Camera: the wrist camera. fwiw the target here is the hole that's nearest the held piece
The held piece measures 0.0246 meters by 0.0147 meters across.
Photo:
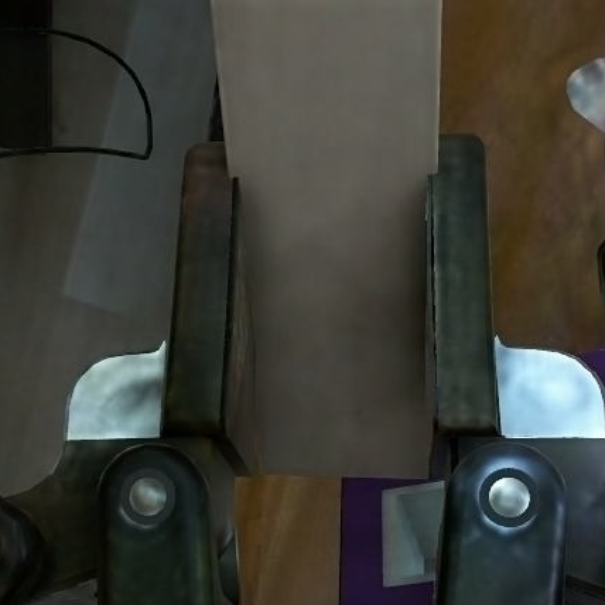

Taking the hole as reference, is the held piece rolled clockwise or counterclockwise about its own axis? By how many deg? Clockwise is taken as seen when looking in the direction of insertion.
1.2 degrees clockwise
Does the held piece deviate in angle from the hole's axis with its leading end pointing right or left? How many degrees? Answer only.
16.1 degrees left
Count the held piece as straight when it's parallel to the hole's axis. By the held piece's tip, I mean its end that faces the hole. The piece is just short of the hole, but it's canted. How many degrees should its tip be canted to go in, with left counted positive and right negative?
-16.1°
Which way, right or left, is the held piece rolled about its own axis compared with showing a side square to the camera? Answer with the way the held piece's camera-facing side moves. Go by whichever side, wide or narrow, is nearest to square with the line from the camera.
Left
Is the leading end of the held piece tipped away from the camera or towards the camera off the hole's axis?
Towards
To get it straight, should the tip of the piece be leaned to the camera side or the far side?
Lean it 4.2° to the far side.
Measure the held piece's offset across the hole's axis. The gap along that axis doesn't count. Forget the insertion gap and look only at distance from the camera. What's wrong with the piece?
Too far from the camera.
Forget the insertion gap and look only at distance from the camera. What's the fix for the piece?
Move it toward the camera.
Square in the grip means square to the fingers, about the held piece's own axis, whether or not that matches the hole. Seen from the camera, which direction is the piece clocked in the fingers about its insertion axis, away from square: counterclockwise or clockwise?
clockwise
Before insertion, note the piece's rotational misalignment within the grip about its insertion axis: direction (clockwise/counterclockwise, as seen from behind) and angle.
Clockwise, 1.8°
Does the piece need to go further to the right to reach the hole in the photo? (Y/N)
Y
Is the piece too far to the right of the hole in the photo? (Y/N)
N
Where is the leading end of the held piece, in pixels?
[346, 443]
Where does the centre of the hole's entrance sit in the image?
[476, 523]
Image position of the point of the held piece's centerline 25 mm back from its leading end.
[341, 305]
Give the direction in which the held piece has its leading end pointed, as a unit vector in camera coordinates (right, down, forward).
[0.06, 0.80, 0.60]
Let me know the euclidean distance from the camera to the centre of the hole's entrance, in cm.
17.5 cm
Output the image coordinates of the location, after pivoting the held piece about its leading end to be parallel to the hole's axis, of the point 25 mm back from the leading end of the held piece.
[294, 327]
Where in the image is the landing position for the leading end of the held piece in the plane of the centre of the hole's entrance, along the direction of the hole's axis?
[383, 525]
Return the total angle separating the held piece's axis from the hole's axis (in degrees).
16.6
